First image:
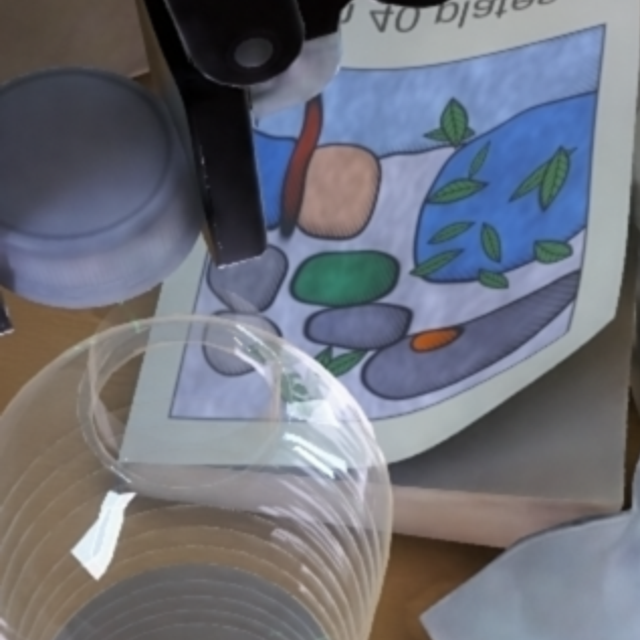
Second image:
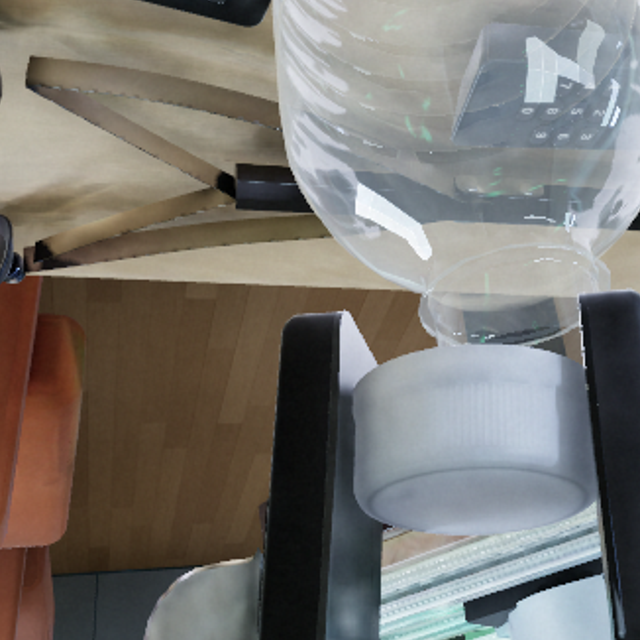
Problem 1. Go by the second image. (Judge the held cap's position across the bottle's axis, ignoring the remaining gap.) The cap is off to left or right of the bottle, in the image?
Left

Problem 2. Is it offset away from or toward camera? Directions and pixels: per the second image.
Toward

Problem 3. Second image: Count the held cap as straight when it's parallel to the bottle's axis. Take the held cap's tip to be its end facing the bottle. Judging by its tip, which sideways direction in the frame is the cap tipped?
Right
